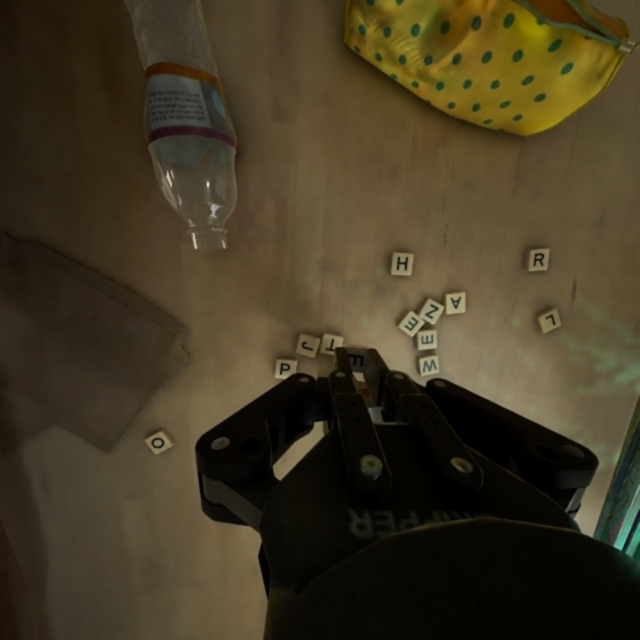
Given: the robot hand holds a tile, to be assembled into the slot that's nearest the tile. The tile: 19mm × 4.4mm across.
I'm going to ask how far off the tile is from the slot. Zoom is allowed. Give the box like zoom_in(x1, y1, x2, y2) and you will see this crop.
zoom_in(310, 330, 410, 430)
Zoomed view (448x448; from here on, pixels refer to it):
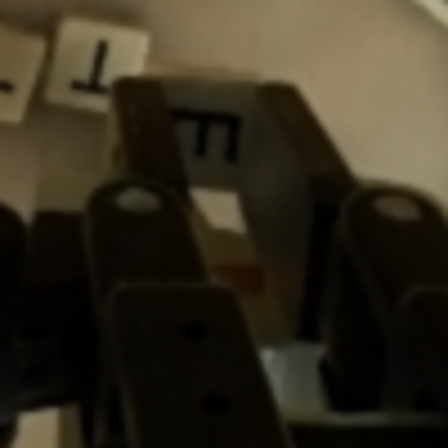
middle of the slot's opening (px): (196, 278)
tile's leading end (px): (193, 184)
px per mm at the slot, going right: 6.5
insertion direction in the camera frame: [-0.04, 0.98, 0.19]
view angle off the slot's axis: 63°
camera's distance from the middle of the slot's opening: 18.0 cm
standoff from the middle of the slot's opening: 0.0138 m
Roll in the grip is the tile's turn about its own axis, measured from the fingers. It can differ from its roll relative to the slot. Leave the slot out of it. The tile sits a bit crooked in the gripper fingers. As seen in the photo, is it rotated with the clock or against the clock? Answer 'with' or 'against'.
with
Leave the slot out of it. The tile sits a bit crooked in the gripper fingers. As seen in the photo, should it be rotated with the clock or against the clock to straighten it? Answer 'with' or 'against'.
against
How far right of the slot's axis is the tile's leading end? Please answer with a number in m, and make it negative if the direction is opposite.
-0.0016
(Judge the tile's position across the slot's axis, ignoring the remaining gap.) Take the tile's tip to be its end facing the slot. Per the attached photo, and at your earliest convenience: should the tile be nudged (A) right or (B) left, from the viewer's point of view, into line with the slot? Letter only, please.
A
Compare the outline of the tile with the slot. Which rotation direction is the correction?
Counterclockwise
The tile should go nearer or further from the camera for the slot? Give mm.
Nearer, 3.6 mm.
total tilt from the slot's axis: 5°
